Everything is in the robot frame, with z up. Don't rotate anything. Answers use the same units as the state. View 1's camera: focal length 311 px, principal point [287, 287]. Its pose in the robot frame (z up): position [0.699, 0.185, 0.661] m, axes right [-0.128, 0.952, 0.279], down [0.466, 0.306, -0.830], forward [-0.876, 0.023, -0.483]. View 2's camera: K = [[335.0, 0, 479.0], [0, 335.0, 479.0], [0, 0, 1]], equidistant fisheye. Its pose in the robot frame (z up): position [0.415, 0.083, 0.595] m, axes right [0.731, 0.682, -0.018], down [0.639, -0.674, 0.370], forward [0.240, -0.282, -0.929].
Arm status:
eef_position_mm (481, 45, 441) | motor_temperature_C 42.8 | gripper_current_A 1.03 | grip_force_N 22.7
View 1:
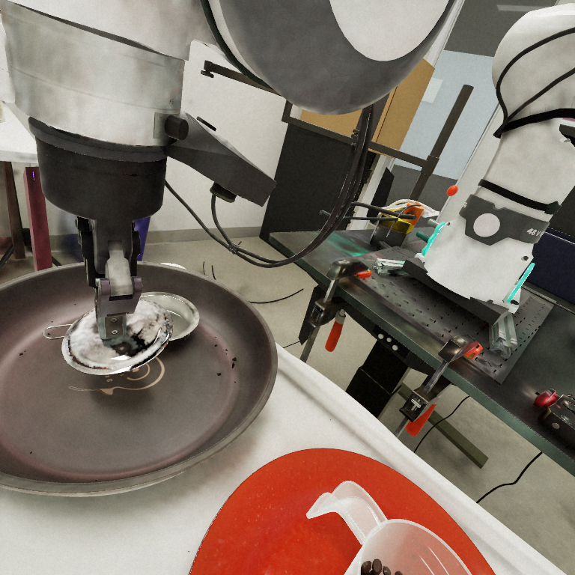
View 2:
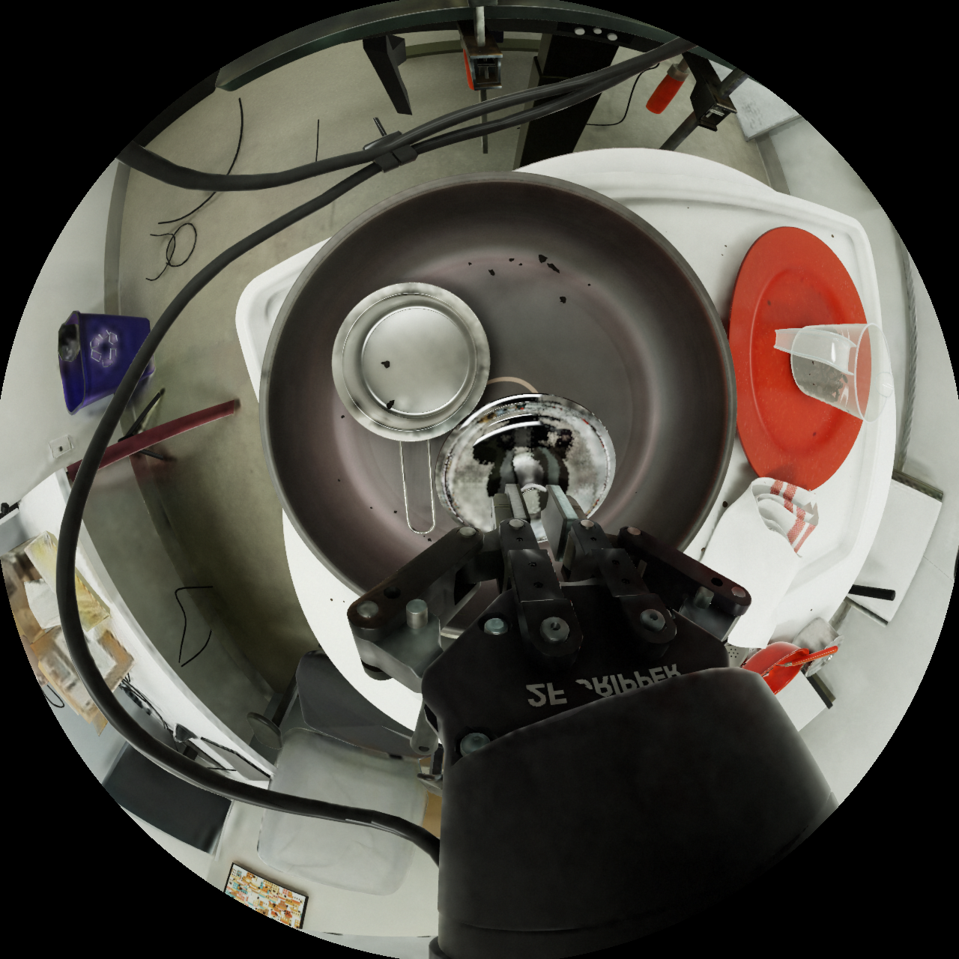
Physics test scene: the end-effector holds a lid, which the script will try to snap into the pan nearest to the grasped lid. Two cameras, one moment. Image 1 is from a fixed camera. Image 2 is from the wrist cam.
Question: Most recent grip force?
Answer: 22.7 N
